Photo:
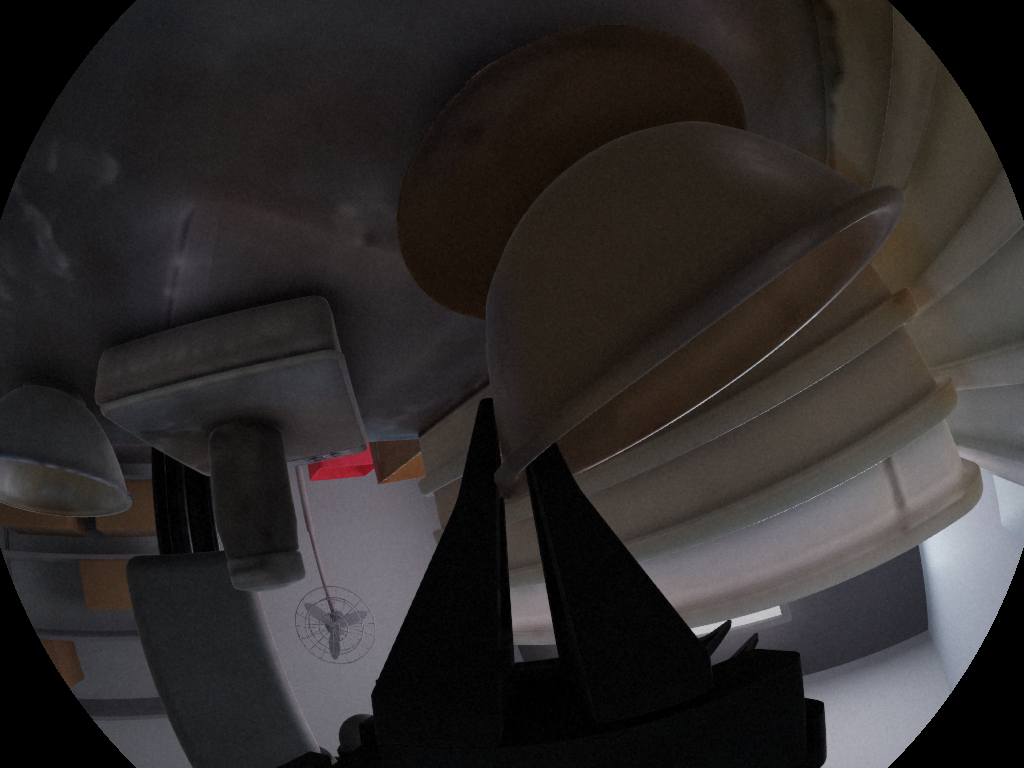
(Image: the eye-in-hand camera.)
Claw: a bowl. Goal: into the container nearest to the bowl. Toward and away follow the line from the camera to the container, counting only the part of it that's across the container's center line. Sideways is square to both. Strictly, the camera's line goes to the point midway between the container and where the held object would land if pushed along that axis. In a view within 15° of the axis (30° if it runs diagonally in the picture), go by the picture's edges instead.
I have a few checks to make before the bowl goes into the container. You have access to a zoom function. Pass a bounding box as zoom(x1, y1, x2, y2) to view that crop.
zoom(160, 0, 770, 610)
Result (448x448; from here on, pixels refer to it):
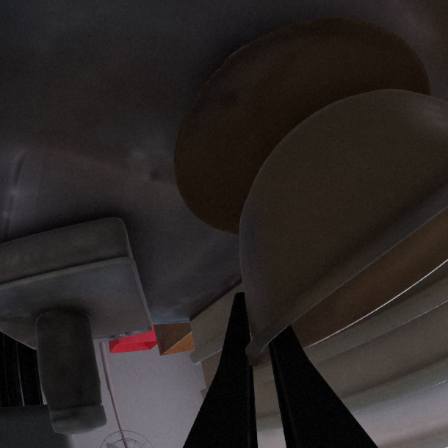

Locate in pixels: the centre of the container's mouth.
[319, 153]

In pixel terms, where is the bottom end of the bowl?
[339, 180]

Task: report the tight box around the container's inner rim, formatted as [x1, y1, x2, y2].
[178, 21, 425, 232]

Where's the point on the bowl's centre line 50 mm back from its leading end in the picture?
[402, 264]

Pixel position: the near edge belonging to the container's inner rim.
[236, 54]

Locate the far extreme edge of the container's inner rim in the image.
[353, 203]

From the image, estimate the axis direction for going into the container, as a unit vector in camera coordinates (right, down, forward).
[-0.33, -0.88, 0.35]

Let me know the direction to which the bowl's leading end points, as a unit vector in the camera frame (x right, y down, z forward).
[-0.44, -0.83, 0.35]

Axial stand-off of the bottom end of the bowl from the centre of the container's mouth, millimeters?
13.2 mm

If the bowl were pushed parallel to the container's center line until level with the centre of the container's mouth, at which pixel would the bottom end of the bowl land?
[327, 162]

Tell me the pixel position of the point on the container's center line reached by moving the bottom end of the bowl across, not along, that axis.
[331, 171]

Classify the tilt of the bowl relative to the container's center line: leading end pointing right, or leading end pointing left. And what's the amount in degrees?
Left, 6°

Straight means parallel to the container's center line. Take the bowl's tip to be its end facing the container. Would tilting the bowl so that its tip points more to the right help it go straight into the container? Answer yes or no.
yes

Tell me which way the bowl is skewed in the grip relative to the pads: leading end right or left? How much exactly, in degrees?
Left, 19°

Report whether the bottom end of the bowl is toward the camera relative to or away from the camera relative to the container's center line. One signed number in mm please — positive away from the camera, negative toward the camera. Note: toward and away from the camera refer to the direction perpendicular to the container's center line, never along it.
+10.4

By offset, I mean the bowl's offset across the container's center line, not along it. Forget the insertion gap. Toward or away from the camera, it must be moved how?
Toward the camera
